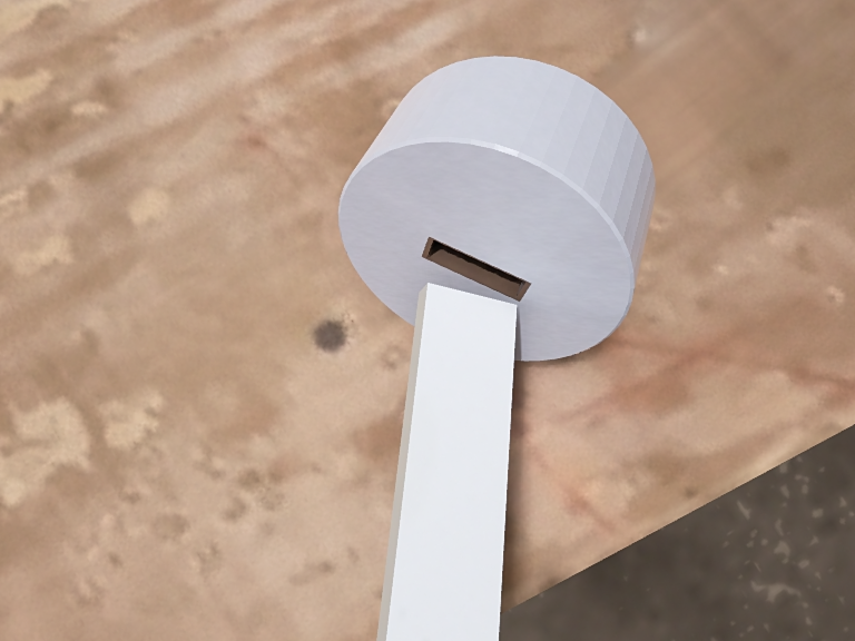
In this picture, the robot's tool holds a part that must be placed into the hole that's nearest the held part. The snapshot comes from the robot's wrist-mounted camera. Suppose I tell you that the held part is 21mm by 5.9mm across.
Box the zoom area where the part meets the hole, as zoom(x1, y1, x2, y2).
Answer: zoom(100, 100, 610, 610)
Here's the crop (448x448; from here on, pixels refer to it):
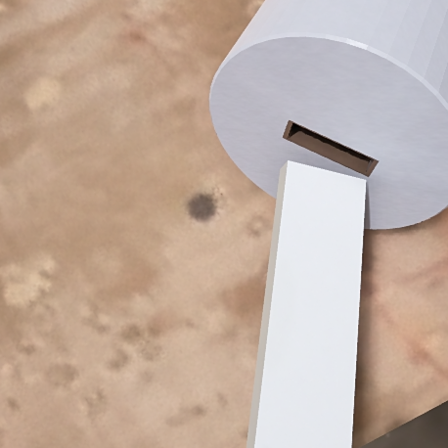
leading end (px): (323, 174)
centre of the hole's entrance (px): (329, 149)
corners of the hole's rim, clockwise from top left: (292, 122), (374, 159), (364, 174), (286, 138)
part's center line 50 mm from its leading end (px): (304, 385)
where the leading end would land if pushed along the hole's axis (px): (328, 161)
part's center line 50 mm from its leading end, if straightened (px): (242, 359)
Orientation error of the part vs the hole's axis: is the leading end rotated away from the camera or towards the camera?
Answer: towards
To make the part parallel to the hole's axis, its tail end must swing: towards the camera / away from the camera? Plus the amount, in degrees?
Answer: towards, 11°
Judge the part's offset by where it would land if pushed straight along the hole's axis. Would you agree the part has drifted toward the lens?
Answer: No
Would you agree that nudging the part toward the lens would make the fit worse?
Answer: No
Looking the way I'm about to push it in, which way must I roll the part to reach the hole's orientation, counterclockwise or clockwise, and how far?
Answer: Counterclockwise, 10°.
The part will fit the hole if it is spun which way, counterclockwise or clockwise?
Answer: counterclockwise
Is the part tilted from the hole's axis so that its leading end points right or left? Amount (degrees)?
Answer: left, 17°
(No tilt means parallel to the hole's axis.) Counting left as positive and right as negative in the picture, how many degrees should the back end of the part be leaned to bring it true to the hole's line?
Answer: 17°
